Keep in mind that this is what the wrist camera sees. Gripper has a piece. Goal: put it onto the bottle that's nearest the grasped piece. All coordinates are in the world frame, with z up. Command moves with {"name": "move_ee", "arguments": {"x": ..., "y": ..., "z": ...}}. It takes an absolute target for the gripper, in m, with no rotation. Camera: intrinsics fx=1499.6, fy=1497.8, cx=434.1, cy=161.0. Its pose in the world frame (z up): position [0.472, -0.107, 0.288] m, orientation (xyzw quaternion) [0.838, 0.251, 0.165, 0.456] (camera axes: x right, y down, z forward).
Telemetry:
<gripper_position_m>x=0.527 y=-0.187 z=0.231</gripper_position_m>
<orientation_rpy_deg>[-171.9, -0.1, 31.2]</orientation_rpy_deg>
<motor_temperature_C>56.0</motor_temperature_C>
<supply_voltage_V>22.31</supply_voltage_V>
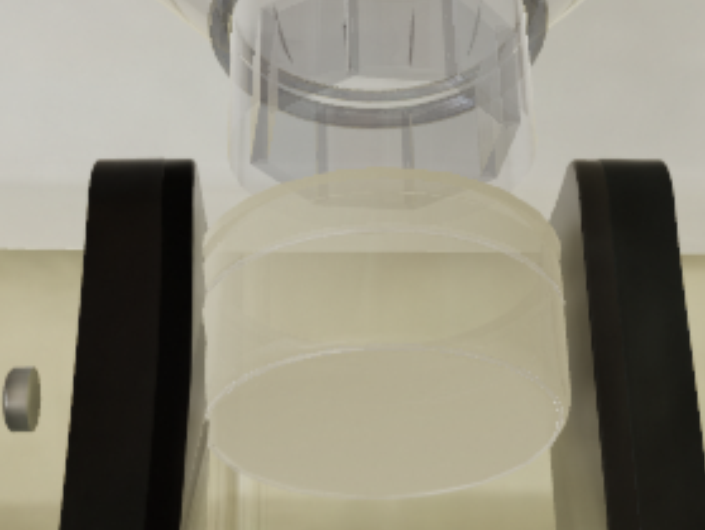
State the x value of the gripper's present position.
0.527
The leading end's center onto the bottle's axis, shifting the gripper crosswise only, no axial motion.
{"name": "move_ee", "arguments": {"x": 0.528, "y": -0.187, "z": 0.231}}
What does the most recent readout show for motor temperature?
56.0 C
